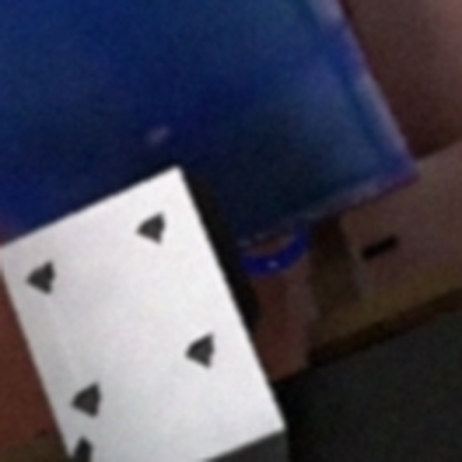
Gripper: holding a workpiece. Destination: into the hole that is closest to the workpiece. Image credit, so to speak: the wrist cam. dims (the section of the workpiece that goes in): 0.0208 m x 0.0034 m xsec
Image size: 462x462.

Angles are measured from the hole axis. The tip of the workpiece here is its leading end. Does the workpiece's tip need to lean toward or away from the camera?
It needs to lean toward the camera.
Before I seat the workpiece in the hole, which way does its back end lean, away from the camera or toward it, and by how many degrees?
Toward the camera, by 15 degrees.
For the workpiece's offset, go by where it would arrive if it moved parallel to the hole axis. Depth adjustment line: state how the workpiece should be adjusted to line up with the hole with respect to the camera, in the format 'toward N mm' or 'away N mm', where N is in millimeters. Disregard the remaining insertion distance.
away 9.8 mm
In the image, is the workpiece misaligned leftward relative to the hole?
Yes
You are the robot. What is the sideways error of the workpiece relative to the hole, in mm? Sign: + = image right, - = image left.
-14.5 mm
